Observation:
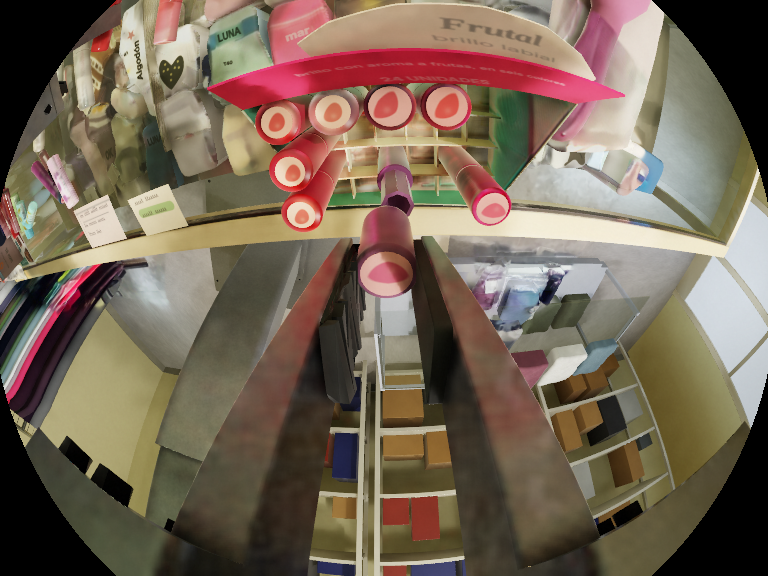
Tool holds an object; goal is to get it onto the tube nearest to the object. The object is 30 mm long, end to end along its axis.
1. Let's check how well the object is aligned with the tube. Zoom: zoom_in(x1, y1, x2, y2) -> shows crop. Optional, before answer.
zoom_in(300, 170, 470, 340)
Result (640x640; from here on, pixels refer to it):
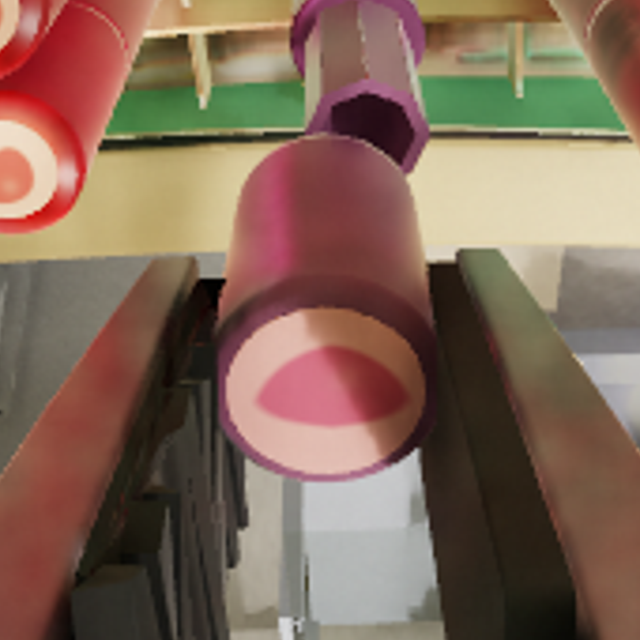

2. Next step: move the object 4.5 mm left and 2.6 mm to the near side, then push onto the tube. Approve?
No. That move goes the wrong way. Swing the object's tail end 6 degrees to the far side, pivoting on its leading end. Move the object 4.5 mm right and 2.6 mm to the near side. Then guide it straight on.

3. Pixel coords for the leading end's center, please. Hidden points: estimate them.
(326, 216)

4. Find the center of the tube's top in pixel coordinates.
(367, 135)

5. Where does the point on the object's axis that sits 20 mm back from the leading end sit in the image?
(326, 322)

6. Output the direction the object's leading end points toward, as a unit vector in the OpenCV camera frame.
[0.01, -0.60, 0.80]

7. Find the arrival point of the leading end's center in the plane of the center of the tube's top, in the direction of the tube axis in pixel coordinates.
(325, 160)

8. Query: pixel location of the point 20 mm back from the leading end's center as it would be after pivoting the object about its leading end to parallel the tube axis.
(328, 345)
